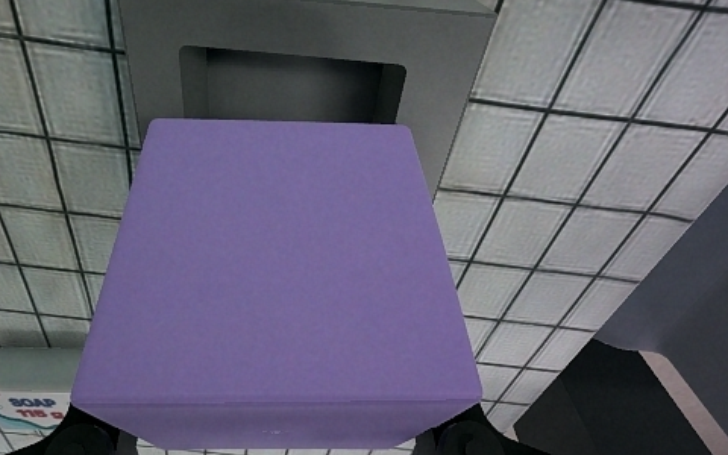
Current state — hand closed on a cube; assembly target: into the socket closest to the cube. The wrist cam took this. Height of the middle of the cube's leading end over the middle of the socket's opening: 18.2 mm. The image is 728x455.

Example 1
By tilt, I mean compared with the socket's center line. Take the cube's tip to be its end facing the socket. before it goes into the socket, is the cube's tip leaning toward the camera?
yes

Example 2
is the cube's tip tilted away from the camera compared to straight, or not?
no

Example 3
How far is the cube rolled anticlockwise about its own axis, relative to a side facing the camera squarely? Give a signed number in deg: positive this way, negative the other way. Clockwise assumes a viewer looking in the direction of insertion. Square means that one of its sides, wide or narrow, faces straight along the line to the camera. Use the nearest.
-1

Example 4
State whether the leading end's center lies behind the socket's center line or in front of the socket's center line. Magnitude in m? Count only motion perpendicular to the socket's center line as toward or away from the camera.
0.0058 m behind

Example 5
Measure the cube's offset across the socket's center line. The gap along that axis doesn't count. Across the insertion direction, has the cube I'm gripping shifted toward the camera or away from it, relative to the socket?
It has shifted away from the camera.

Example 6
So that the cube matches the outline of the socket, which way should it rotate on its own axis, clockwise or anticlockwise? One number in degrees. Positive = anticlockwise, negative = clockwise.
-2

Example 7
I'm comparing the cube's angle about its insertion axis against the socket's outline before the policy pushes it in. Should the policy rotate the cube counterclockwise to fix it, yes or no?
No.

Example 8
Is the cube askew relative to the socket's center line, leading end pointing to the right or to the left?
left

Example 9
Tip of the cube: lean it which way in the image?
Right
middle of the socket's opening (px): [286, 153]
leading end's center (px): [281, 197]
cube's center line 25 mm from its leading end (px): [281, 265]
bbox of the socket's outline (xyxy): [177, 44, 409, 236]
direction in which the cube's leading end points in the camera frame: [-0.01, -0.79, 0.61]
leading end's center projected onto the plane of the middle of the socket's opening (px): [284, 167]
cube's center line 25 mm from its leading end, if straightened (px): [276, 249]
